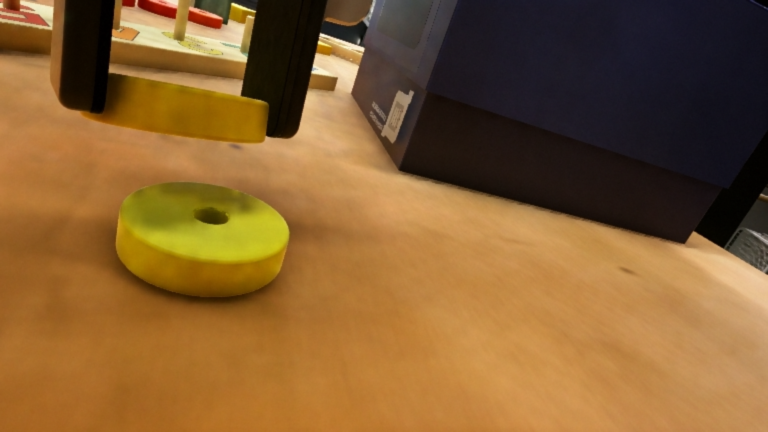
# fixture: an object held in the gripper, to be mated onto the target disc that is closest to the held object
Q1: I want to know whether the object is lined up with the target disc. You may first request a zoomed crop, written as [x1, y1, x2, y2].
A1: [0, 20, 400, 420]
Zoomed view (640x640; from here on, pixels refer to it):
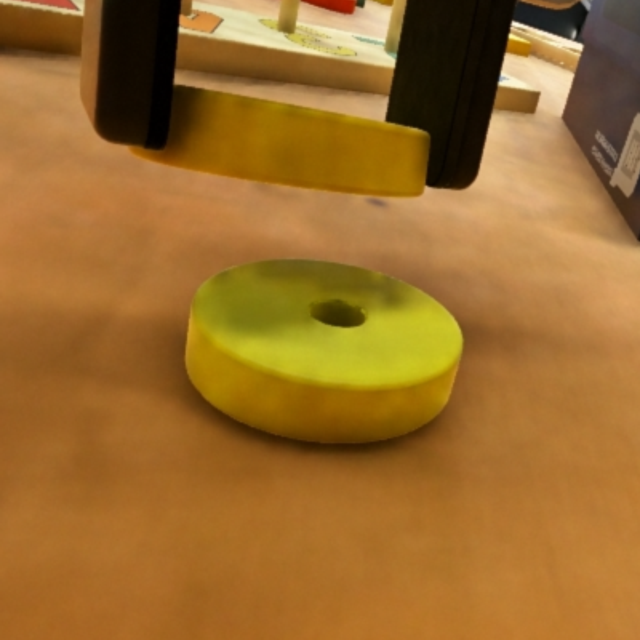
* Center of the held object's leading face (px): [286, 176]
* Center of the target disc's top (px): [338, 312]
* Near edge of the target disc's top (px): [332, 382]
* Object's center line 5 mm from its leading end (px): [290, 139]
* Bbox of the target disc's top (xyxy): [192, 255, 463, 384]
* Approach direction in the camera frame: [-0.32, 0.87, 0.38]
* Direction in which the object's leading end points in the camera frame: [-0.17, 0.97, 0.18]
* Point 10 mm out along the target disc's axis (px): [351, 248]
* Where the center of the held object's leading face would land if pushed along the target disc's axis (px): [270, 275]
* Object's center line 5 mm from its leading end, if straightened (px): [292, 141]
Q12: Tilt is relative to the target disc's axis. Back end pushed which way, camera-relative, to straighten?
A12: Toward the camera.
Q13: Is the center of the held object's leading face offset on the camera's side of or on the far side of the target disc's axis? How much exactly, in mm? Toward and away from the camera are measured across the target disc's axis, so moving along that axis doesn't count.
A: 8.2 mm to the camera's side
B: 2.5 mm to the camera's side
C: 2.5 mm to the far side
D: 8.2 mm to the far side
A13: D
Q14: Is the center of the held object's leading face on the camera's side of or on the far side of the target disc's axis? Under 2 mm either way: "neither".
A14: Far side
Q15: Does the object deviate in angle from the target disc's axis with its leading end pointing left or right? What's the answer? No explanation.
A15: Right
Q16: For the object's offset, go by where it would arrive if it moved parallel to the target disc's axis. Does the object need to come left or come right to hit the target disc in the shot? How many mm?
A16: Right, 9.6 mm
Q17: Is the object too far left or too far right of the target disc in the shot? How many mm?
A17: Left, 9.6 mm
